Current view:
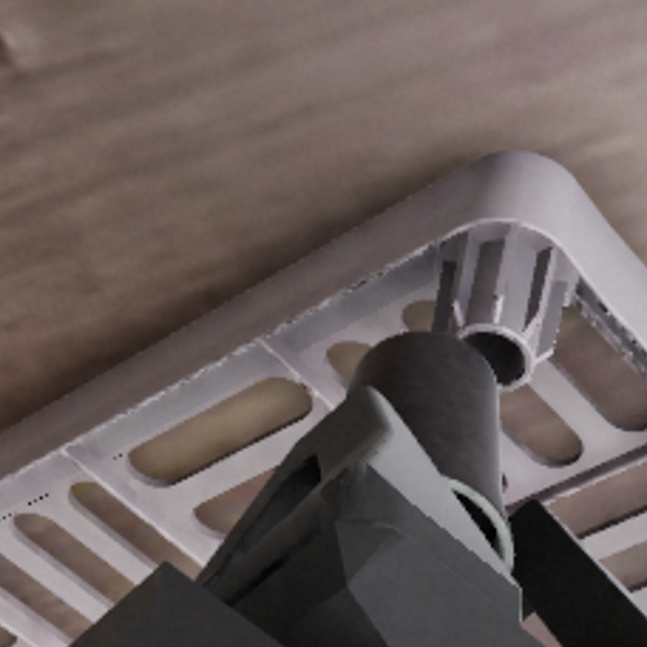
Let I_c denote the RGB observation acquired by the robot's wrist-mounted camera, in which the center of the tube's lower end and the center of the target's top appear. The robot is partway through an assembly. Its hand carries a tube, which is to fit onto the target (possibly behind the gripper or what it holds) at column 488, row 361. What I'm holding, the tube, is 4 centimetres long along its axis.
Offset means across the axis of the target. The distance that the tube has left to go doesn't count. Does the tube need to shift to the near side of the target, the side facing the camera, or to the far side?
near

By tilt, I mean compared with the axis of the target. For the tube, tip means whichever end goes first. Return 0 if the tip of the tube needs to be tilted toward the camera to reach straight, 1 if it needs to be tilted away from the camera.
0

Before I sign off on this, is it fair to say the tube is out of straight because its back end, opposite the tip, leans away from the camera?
No

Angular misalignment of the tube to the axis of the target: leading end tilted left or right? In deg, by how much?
Left, 5°
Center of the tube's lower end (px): (424, 389)
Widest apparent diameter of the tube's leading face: 148 px
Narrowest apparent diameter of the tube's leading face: 124 px
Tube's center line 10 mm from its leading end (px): (420, 426)
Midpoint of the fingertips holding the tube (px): (424, 476)
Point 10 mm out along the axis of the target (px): (478, 406)
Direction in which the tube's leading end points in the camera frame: [-0.04, -0.46, 0.89]
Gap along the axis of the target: 5 mm
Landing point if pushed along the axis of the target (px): (430, 367)
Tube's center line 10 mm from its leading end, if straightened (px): (412, 436)
